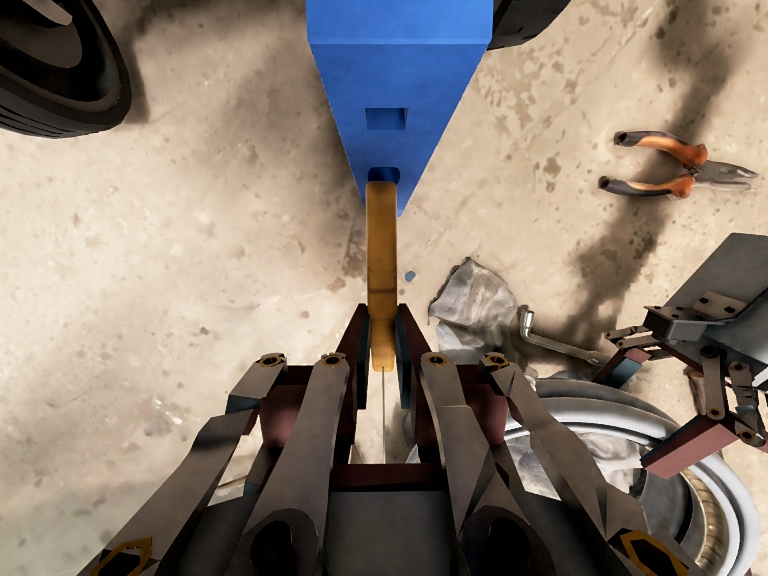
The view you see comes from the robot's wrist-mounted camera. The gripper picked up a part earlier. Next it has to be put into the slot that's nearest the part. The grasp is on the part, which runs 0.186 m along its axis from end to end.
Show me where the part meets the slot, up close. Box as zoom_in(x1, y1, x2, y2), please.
zoom_in(270, 130, 570, 430)
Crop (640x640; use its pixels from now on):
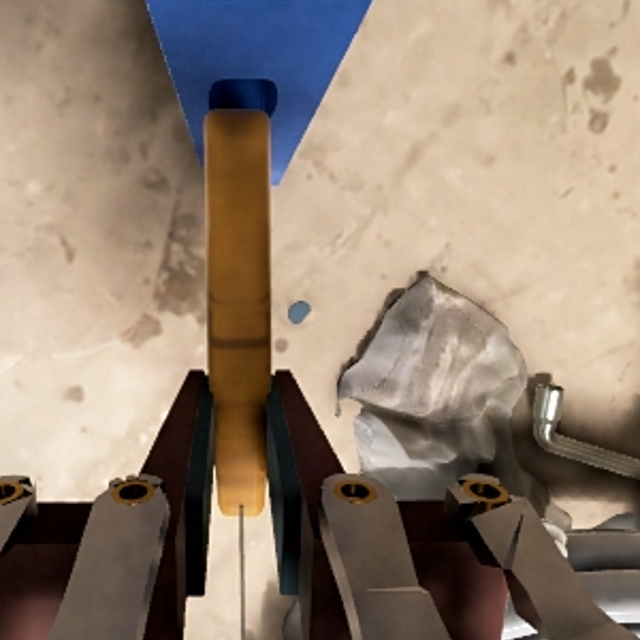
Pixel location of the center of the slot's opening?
(242, 104)
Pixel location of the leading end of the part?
(236, 117)
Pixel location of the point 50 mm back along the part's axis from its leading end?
(239, 310)
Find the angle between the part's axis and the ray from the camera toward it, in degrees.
69°
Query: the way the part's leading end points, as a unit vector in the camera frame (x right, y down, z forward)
[-0.01, -1.00, -0.03]
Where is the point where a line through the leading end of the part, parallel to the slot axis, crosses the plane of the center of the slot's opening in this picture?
(236, 100)
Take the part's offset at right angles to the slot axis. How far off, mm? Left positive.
1.6 mm
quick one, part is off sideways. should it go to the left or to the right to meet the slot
to the right
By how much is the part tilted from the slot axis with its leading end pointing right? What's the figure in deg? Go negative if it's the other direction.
0
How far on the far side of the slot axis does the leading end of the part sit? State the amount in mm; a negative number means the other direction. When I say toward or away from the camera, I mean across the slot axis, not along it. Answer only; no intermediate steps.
-3.5
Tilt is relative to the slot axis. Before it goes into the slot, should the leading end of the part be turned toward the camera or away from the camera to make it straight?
toward
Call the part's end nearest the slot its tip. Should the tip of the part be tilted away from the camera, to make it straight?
No
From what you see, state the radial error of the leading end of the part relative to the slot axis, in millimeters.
3.9 mm
